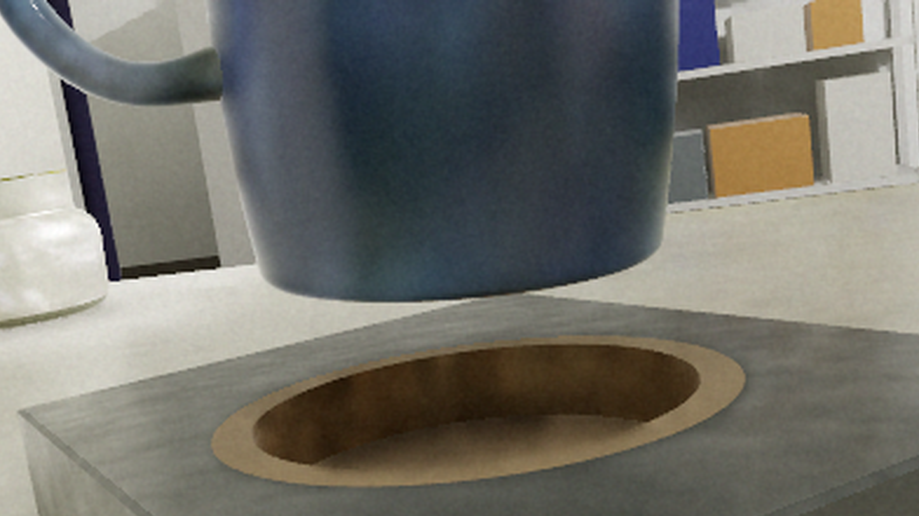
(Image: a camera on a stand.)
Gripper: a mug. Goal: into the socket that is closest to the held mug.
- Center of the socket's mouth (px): [470, 396]
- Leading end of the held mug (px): [458, 260]
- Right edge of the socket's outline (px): [694, 367]
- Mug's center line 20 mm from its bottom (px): [446, 110]
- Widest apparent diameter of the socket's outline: 452 px
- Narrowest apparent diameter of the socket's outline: 113 px
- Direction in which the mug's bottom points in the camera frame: [0.10, 0.97, 0.24]
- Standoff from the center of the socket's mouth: 19.2 mm
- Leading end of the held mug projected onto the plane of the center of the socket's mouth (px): [476, 396]
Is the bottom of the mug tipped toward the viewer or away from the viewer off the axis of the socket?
Away
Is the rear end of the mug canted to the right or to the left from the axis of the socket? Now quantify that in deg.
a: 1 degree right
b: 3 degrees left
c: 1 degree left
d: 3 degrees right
d
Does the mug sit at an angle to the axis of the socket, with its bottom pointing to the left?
Yes
